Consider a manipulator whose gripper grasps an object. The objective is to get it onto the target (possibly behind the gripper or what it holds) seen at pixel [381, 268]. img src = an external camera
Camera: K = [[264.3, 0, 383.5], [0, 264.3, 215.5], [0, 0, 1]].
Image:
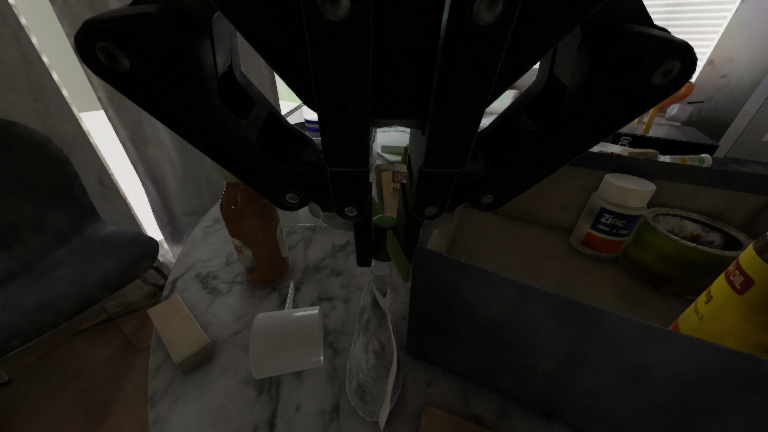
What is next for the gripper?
Shift the object 1.6 mm left. Then guide it straight on.
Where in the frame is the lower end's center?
(384, 253)
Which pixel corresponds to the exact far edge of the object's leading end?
(384, 243)
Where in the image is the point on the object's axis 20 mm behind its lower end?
(385, 221)
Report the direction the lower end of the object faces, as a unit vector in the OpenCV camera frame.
[-0.03, 0.85, 0.53]
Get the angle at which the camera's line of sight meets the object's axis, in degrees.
50°
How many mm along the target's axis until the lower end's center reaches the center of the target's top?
10.8 mm
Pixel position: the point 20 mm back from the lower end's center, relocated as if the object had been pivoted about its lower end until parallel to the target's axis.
(385, 221)
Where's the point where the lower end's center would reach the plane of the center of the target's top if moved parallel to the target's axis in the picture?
(383, 268)
